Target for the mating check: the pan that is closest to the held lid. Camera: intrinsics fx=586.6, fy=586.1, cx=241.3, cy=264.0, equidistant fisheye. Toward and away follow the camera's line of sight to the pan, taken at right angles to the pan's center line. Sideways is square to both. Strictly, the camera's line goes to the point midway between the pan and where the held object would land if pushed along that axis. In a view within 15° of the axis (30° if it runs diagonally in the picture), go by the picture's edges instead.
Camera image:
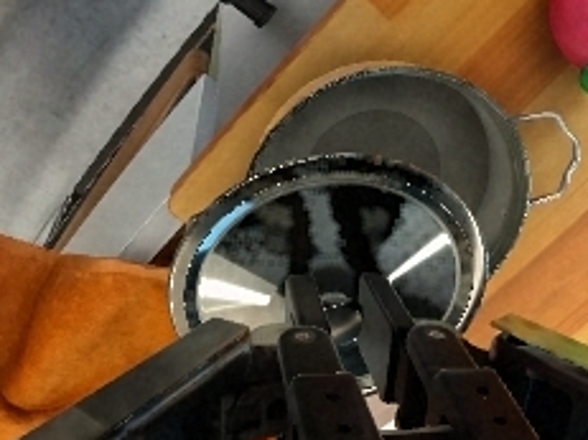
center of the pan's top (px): [392, 214]
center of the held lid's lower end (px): [331, 296]
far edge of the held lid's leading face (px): [367, 390]
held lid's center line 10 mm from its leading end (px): [335, 318]
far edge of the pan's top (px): [422, 322]
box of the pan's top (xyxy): [240, 66, 531, 330]
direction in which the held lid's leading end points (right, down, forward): [-0.01, -0.61, 0.79]
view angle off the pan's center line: 33°
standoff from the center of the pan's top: 21.7 mm
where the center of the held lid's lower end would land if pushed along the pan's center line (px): [322, 256]
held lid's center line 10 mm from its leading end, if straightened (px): [335, 317]

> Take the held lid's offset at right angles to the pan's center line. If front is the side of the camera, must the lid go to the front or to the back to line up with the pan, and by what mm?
To the front, 6.9 mm.

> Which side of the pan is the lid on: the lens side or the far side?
the far side

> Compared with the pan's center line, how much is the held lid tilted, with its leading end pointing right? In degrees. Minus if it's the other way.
1

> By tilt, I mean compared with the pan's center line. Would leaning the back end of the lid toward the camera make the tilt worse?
No
